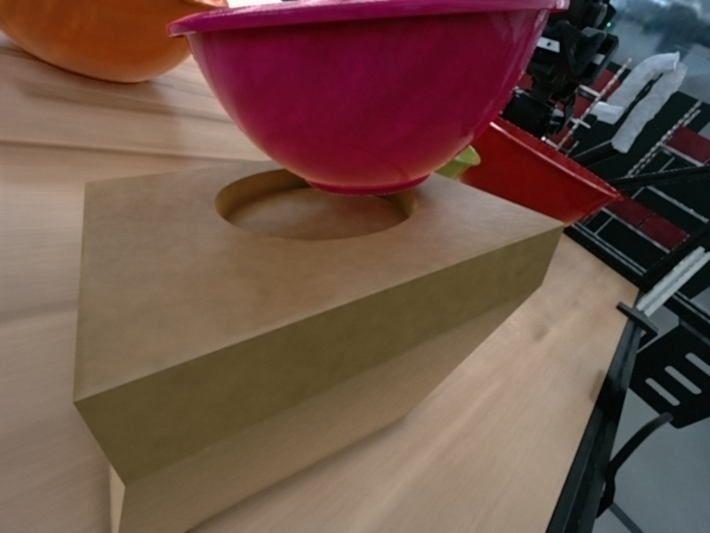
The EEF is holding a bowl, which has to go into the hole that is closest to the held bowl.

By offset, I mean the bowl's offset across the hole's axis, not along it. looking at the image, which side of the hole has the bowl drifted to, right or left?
right

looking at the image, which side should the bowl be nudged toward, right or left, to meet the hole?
left

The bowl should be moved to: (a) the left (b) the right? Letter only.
a

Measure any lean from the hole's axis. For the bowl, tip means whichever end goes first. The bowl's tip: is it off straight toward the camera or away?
Away, by 2°.

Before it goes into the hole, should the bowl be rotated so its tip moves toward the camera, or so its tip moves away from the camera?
It should be rotated so its tip moves toward the camera.

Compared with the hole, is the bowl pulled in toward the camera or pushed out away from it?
Pushed out

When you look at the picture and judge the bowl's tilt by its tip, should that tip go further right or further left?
The tip should go further left.

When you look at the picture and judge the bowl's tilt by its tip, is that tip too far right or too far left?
The tip is too far right.

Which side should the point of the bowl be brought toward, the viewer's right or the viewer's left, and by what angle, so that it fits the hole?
The viewer's left, 5°
